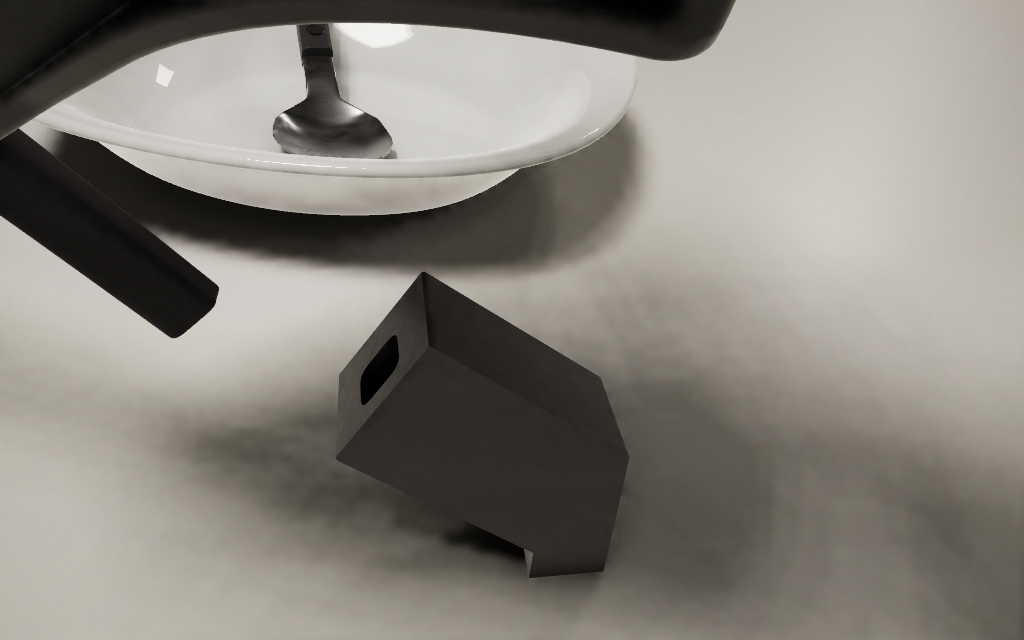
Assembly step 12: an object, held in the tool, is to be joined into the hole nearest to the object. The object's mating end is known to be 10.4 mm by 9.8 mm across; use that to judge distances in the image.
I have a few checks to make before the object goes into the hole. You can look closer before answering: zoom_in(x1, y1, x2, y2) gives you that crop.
zoom_in(0, 120, 500, 620)
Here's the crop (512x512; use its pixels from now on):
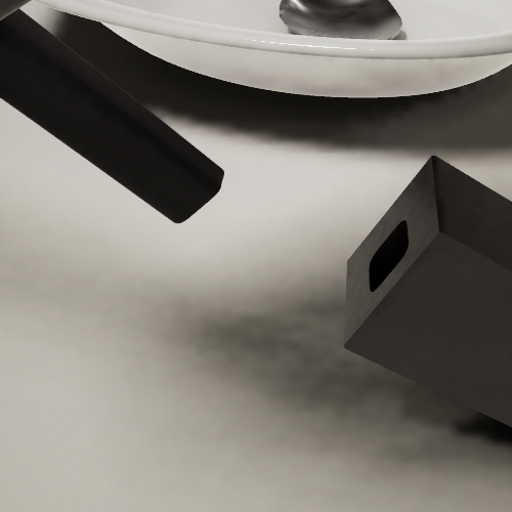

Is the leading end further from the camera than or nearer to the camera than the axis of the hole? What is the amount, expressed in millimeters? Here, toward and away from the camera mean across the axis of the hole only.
1.2 mm nearer

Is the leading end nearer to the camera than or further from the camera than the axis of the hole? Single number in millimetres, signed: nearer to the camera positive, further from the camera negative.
1.2

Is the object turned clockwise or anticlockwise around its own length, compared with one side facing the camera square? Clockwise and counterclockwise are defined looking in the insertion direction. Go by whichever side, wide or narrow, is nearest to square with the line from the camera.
clockwise

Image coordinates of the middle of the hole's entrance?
x=388, y=255

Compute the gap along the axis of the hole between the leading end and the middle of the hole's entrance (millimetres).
31.2

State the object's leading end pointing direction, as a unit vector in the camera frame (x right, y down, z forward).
[0.66, 0.62, 0.43]

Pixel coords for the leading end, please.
x=204, y=200

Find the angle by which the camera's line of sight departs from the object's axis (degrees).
79

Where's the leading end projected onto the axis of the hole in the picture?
x=222, y=167

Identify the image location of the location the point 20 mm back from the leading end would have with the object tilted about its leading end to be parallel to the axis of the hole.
x=78, y=136

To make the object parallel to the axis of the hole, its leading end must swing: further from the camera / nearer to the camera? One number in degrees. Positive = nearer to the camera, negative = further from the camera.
3

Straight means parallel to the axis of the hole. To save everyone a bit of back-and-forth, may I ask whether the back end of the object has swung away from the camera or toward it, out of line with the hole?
Toward

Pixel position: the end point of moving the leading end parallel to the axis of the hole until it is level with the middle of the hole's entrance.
x=373, y=287
